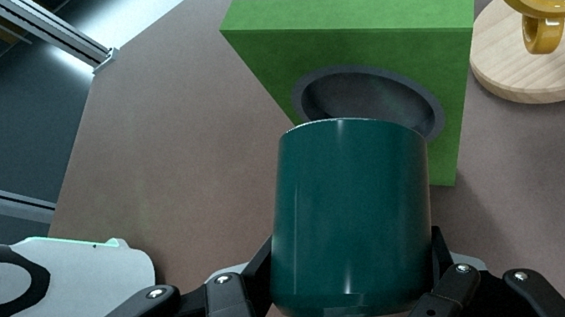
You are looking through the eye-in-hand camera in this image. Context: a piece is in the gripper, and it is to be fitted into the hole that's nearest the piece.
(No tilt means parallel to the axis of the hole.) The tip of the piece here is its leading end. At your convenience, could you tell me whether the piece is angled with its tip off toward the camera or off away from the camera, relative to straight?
Toward
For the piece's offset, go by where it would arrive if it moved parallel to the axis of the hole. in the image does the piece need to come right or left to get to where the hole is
right
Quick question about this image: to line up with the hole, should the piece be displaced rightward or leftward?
It should be displaced rightward.
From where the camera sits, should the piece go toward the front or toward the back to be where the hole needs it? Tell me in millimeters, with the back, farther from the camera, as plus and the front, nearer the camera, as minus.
+12 mm
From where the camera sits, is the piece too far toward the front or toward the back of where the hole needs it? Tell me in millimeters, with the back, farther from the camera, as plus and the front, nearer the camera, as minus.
-12 mm
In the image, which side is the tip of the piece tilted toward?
Left
